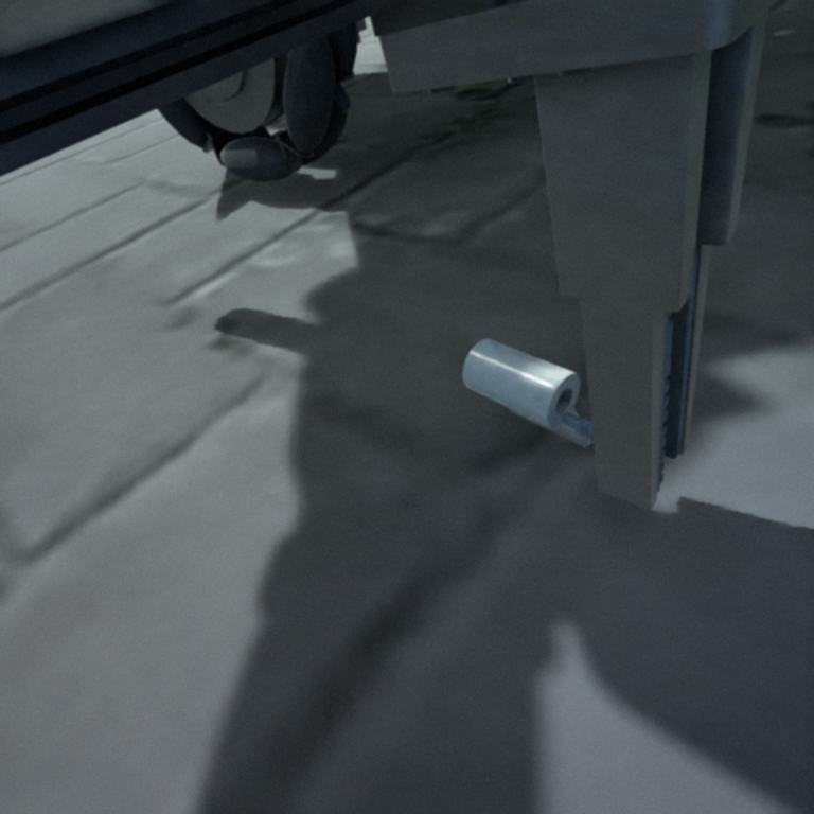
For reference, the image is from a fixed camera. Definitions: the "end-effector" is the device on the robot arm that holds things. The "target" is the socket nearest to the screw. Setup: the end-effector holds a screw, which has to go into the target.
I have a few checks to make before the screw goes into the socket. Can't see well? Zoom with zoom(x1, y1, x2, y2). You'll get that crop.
zoom(500, 360, 610, 470)
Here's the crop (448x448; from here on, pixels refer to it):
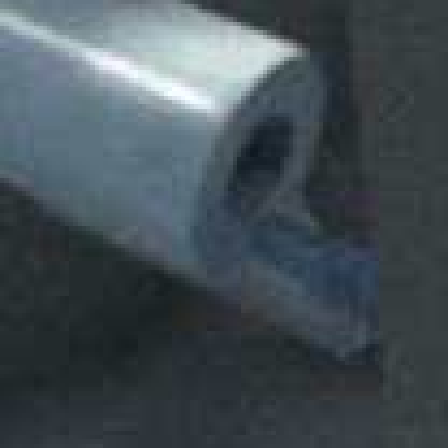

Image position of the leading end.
(245, 224)

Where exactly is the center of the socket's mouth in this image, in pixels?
(259, 165)

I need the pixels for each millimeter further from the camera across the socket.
6.3

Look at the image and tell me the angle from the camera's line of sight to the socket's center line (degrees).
67 degrees

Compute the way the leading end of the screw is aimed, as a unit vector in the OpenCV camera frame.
[-0.73, -0.48, 0.49]

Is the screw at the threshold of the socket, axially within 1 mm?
yes

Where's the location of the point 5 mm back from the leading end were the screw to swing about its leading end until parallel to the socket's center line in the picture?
(314, 256)

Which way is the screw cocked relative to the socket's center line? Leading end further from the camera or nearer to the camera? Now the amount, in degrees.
nearer, 7 degrees

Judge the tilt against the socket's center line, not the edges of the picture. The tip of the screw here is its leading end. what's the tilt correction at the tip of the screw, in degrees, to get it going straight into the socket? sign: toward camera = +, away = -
-7°

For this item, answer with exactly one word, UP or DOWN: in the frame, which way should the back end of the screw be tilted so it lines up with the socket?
UP
